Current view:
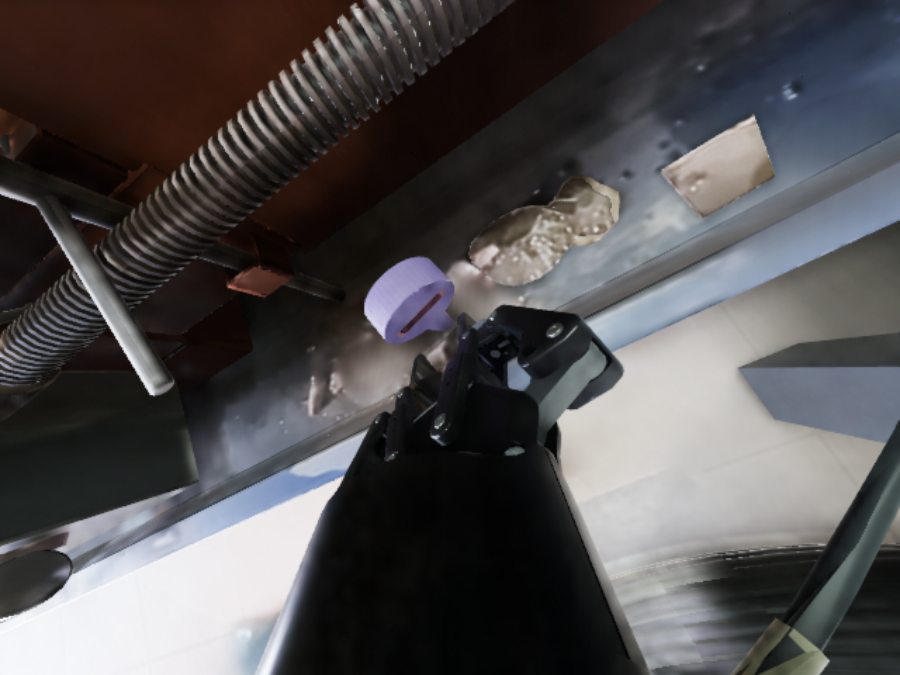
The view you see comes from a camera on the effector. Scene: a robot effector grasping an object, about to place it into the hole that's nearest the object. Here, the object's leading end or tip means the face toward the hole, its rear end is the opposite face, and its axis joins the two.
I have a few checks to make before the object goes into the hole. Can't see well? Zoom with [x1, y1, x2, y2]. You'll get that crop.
[350, 240, 500, 390]
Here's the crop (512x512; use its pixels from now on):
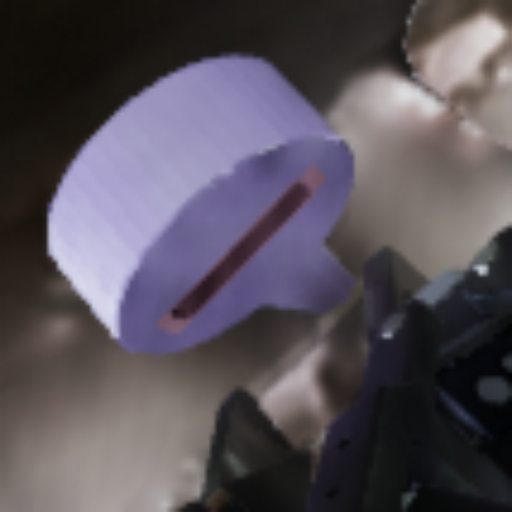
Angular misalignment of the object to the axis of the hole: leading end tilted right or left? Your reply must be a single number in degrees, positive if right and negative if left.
2
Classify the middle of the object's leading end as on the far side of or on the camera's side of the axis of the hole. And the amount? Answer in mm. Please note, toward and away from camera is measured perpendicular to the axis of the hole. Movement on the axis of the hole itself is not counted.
Can't tell exactly from this view: probably between 2.0 mm to the camera's side and 9.0 mm to the far side. I'd look again from closer, or from another side.
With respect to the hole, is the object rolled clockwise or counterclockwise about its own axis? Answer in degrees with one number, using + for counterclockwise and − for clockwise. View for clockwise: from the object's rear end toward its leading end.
9
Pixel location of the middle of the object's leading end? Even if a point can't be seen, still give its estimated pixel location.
(323,342)
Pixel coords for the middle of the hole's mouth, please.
(242,252)
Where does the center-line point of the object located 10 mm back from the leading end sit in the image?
(353,379)
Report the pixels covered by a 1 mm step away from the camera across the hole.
2.0
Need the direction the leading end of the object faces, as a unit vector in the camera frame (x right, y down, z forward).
[-0.61, -0.74, 0.27]
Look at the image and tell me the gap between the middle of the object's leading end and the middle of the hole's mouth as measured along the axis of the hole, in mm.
25.3 mm
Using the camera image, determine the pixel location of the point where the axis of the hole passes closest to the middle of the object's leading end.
(318,339)
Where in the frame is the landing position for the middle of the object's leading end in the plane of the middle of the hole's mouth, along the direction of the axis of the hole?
(248,256)
